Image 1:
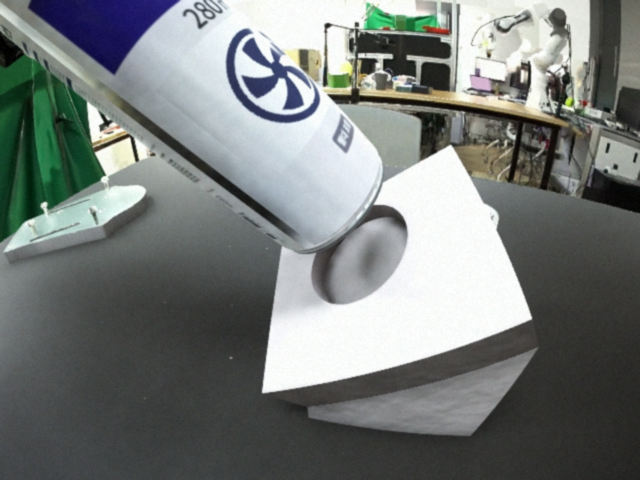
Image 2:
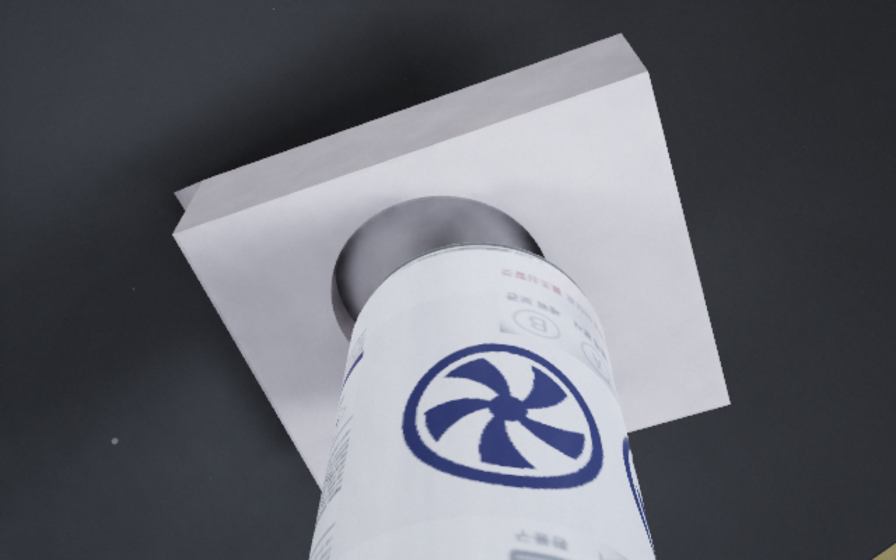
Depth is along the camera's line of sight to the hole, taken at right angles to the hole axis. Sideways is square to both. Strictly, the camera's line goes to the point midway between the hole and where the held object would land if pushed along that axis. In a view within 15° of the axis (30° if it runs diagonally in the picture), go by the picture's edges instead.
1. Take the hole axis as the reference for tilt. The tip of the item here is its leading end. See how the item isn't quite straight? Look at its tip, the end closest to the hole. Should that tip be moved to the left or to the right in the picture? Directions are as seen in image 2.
Left
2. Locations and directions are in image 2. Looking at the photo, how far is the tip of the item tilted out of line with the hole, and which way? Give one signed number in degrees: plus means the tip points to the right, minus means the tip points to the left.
2°
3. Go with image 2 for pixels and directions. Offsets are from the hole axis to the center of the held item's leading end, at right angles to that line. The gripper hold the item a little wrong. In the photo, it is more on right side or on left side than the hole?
Right side
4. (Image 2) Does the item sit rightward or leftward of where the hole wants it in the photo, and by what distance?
Rightward, 9 mm
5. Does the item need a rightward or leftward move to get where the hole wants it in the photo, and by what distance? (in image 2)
Leftward, 9 mm
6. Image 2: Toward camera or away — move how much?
6 mm away from the camera.
